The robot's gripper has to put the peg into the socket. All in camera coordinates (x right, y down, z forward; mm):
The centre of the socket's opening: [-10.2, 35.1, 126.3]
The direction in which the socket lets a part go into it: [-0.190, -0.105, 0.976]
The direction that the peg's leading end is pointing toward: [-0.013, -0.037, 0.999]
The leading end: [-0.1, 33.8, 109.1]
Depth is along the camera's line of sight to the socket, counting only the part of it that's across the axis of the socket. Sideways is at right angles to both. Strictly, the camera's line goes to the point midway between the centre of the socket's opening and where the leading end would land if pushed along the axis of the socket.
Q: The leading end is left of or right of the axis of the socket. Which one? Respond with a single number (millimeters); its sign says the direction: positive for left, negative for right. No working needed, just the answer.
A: -7
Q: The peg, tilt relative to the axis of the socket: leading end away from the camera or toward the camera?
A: away
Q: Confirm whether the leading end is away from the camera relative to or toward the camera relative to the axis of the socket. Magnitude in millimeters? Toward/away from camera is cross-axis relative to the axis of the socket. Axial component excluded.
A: toward, 1 mm
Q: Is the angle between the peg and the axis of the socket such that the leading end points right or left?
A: right
